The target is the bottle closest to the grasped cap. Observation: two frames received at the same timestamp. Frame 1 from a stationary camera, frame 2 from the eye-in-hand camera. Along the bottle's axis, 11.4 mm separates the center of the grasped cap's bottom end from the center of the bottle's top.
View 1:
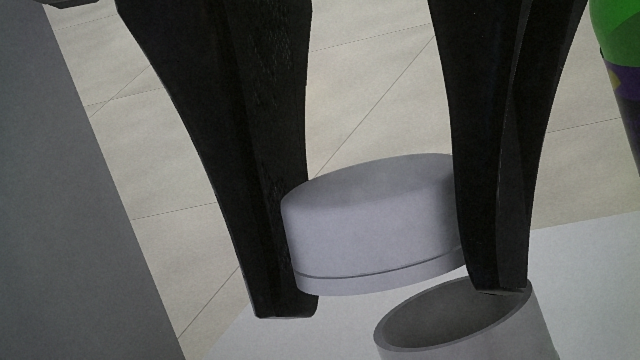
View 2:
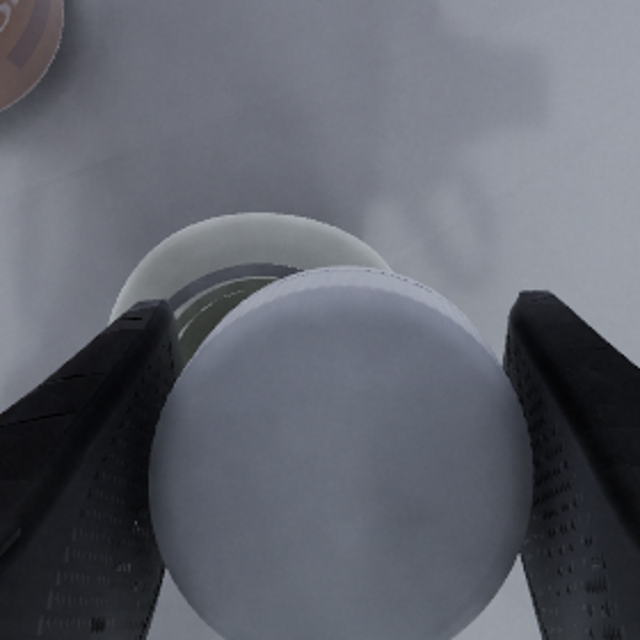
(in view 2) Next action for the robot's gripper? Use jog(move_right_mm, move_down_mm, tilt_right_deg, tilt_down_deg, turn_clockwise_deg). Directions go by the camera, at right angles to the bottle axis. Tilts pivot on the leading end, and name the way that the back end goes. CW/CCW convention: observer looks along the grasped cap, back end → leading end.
jog(-10.2, -3.3, 5, -7, 0)
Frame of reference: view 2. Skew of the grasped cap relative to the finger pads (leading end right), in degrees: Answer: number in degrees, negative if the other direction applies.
-0.4
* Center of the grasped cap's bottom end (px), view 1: (390, 262)
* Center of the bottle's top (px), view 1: (452, 310)
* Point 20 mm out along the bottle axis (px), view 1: (420, 221)
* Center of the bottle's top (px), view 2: (257, 396)
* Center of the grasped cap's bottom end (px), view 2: (345, 435)
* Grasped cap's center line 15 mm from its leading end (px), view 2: (343, 475)
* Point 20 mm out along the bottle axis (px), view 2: (254, 416)
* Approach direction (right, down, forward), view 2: [-0.13, 0.15, 0.98]
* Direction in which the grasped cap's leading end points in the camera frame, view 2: [-0.05, 0.03, 1.00]
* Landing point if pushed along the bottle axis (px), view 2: (339, 423)
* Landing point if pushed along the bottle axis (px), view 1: (409, 312)
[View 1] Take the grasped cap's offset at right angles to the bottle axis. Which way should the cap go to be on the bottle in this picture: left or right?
right
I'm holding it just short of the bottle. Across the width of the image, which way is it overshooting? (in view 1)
To the left.
